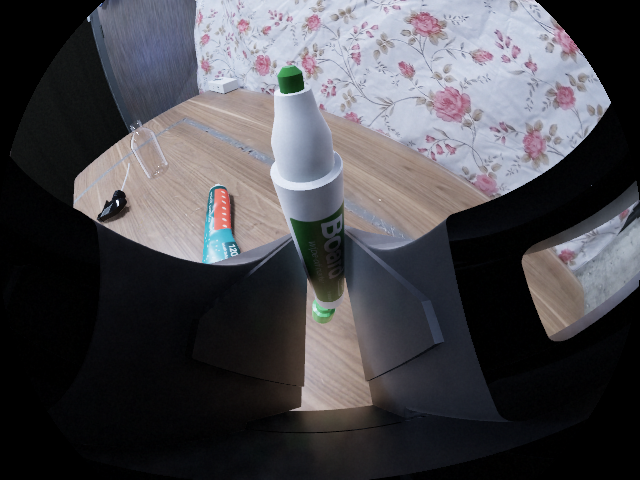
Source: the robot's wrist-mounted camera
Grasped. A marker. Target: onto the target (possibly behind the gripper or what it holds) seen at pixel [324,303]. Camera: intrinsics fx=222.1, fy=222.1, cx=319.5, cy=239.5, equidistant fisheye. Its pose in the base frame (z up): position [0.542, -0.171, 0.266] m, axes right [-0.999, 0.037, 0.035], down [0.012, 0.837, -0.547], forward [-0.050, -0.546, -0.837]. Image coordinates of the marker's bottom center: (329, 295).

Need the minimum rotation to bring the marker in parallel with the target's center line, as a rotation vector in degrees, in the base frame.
[-1, -8, 0]

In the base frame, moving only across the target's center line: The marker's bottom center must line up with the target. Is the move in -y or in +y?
-y

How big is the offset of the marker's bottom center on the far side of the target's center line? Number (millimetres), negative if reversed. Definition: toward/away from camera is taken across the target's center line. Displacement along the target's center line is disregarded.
-1

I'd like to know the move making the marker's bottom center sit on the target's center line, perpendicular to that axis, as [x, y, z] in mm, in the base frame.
[1.8, -1.3, 0.0]

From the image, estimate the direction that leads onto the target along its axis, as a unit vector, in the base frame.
[0.00, 0.00, -1.00]

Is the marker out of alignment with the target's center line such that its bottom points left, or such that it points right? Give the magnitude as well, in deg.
Right, 7.6°

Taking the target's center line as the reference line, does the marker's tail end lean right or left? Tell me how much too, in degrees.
Left, 7.6°

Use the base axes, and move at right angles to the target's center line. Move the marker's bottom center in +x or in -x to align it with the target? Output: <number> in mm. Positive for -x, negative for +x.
-2

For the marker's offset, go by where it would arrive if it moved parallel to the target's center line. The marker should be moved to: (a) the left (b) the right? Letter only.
a
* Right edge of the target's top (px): (332, 305)
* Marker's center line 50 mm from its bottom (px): (322, 253)
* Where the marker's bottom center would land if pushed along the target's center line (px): (327, 305)
